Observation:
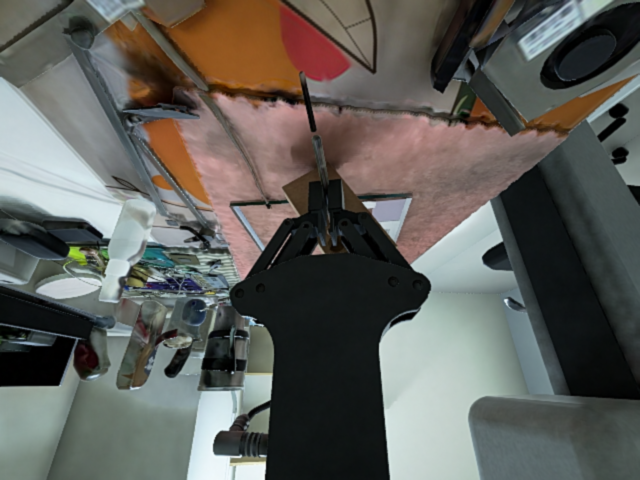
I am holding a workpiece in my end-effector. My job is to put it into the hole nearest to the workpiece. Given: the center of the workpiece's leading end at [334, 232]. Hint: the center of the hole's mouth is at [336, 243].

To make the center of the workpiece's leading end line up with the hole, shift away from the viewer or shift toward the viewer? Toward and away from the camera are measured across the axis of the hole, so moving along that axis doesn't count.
Toward
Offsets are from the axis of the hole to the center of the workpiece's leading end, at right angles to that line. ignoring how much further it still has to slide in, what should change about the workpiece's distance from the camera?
make it closer
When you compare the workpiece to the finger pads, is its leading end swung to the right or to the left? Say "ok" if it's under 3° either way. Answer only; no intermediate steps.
ok
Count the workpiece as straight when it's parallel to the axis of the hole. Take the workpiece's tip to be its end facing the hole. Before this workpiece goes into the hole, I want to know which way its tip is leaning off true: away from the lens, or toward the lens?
Toward the lens
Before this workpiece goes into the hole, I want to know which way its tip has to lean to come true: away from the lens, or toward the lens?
Away from the lens
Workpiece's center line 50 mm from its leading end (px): [323, 178]
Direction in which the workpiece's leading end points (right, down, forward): [0.16, 0.57, 0.80]
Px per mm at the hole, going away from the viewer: 1.2
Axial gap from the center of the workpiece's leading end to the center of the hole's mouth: 14 mm
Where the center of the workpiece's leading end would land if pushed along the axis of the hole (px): [335, 240]
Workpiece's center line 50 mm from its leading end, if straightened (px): [325, 189]
